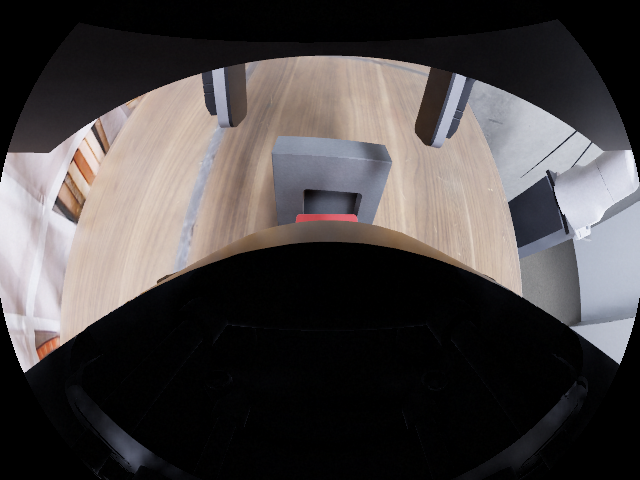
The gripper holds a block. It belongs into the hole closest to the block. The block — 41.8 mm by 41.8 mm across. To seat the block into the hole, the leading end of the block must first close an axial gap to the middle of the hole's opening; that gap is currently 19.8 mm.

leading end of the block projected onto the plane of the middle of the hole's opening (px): (326, 212)
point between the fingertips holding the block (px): (326, 253)

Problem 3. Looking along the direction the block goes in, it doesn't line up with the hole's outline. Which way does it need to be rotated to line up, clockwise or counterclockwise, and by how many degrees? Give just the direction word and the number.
clockwise 4

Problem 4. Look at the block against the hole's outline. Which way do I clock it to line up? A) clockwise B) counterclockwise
A
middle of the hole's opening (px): (330, 212)
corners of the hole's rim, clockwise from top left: (302, 188), (362, 193), (352, 232), (302, 229)
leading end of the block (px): (326, 230)
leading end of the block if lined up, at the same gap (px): (330, 230)

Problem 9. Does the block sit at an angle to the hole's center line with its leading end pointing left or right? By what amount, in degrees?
1° left
